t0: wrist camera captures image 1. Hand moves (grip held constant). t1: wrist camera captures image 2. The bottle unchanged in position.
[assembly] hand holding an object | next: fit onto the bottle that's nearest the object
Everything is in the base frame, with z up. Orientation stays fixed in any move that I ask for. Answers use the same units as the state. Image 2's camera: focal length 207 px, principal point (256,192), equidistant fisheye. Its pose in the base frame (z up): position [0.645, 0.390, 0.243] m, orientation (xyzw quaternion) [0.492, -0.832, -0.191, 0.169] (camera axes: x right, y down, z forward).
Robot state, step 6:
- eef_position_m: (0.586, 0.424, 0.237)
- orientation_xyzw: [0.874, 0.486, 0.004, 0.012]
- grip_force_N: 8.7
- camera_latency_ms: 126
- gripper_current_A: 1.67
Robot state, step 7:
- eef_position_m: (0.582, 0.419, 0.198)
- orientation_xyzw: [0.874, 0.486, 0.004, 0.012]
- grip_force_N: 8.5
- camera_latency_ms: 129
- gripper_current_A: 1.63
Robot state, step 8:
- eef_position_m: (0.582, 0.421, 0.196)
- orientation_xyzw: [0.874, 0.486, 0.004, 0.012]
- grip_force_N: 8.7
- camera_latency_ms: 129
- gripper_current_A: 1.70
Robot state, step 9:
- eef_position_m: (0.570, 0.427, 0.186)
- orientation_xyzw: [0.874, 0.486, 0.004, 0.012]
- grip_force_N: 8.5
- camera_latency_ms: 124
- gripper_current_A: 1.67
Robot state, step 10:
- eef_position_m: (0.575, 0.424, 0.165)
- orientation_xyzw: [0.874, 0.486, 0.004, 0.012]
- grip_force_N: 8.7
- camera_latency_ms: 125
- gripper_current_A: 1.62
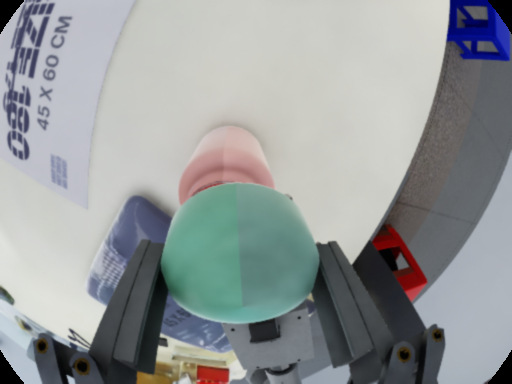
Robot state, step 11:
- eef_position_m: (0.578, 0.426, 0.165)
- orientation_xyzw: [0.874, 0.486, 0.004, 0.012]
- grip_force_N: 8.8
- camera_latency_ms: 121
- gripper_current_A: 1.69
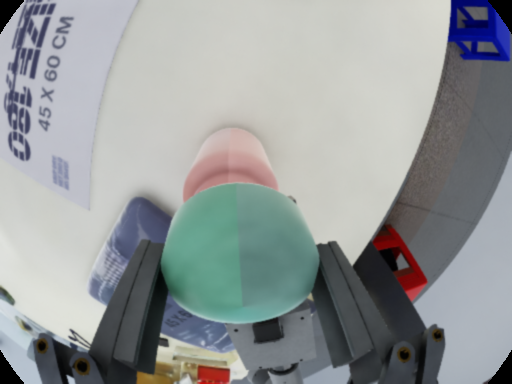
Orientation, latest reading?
[0.874, 0.486, 0.004, 0.012]

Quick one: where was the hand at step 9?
(0.570, 0.427, 0.186)

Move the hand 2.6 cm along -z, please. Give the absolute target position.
(0.578, 0.426, 0.139)
